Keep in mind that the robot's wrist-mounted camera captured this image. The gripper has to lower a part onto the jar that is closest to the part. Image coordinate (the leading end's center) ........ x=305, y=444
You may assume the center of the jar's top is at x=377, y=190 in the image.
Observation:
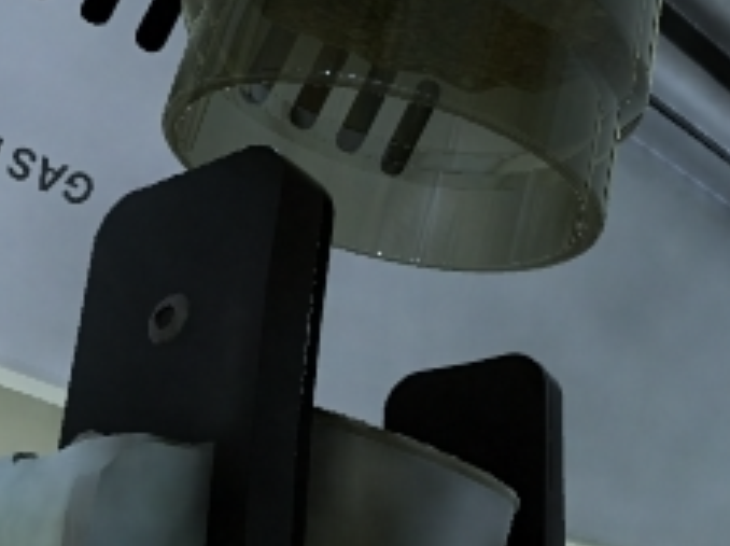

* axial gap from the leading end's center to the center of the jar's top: 21.1 mm
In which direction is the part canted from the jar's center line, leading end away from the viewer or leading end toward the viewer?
away
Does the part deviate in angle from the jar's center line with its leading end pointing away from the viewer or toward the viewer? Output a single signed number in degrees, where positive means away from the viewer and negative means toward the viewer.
2.7
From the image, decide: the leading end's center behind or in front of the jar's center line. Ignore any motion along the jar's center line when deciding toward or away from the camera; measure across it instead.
behind
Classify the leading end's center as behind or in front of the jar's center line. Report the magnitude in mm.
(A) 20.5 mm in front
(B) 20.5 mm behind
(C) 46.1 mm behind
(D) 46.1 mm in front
B
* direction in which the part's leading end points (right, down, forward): [0.28, -0.89, 0.35]
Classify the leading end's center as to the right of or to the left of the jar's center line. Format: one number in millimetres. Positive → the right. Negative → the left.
-0.6
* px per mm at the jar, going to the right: 11.3
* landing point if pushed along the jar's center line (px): x=354, y=255
